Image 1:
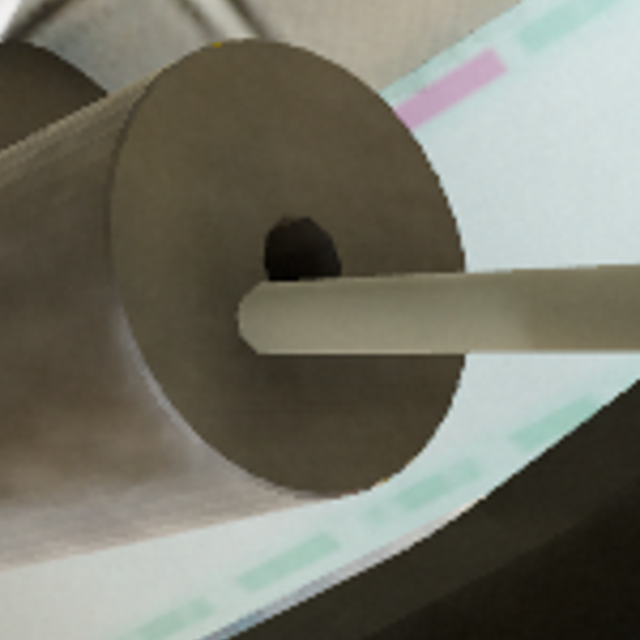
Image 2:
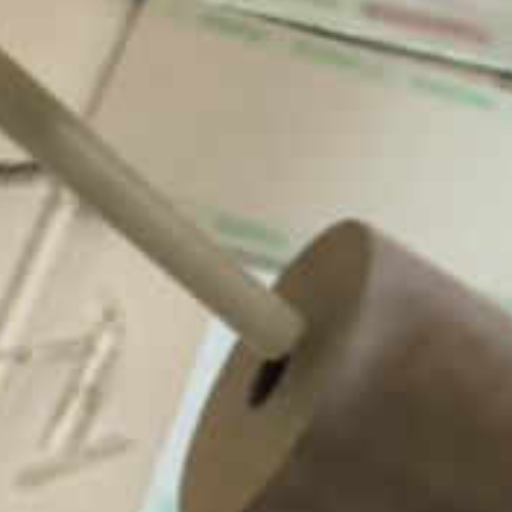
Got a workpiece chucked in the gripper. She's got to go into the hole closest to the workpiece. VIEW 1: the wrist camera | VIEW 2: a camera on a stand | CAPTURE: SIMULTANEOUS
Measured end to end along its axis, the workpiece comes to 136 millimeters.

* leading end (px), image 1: (261, 318)
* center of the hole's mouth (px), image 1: (303, 264)
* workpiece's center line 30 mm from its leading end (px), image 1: (566, 310)
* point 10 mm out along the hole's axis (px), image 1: (389, 232)
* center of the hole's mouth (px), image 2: (268, 375)
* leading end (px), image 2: (287, 341)
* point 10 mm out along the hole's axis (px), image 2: (182, 327)
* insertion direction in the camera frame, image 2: [0.81, 0.42, 0.41]
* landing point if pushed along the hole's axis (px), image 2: (306, 352)
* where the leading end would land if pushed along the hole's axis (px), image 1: (243, 324)
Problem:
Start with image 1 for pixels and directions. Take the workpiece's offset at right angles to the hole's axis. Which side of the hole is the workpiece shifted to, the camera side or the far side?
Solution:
The camera side, 8 mm.
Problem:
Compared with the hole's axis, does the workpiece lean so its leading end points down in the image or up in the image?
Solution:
up
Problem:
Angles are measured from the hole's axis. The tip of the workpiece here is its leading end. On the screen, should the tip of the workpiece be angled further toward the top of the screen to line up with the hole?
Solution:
No
